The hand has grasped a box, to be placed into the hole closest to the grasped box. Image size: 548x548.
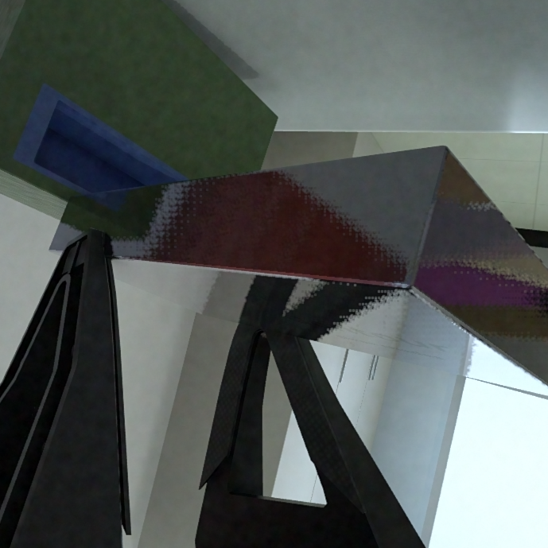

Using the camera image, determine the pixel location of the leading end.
(144, 262)

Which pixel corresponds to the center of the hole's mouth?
(131, 180)

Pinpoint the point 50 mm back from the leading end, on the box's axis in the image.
(259, 274)

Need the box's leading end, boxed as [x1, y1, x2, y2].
[47, 195, 219, 315]

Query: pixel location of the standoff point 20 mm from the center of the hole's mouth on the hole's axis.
(172, 181)

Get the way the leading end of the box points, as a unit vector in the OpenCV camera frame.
[-0.61, -0.06, 0.79]

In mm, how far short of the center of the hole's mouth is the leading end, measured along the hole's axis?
8.6 mm

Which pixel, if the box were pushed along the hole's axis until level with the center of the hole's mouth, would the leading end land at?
(128, 258)

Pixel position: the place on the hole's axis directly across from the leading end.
(147, 180)

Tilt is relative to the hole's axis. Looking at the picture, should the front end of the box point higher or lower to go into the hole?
higher

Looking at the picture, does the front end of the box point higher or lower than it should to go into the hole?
lower

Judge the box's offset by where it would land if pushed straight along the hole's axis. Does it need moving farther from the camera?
No.

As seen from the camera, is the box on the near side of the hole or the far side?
far

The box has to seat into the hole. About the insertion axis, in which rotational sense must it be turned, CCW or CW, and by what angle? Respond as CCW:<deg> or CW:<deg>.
CCW:1.6

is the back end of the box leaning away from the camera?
no

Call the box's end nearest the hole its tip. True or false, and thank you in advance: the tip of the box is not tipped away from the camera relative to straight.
False
